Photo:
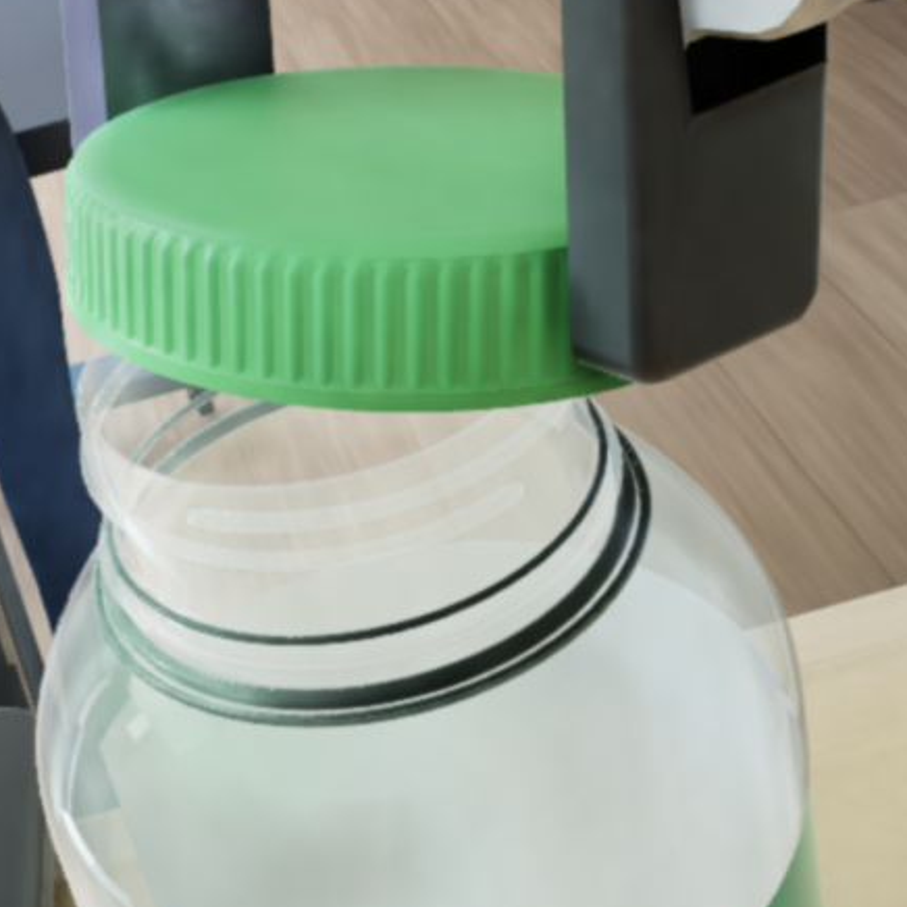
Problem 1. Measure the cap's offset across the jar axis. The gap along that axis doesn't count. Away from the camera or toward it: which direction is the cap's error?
Toward the camera.

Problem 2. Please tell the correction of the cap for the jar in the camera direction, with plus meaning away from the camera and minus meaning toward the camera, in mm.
+7 mm

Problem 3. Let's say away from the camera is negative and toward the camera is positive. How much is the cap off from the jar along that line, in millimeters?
+7 mm

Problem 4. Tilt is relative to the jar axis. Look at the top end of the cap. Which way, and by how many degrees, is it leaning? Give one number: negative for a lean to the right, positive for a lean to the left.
-12°

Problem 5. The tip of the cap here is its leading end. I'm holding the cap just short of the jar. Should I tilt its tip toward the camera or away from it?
Away from the camera.

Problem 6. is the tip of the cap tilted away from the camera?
no

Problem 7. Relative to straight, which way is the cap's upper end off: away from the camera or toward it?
Its upper end is off away from the camera.

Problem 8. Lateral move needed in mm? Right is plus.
-9 mm

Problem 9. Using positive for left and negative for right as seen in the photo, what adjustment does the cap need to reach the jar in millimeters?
+9 mm

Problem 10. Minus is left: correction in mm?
-9 mm
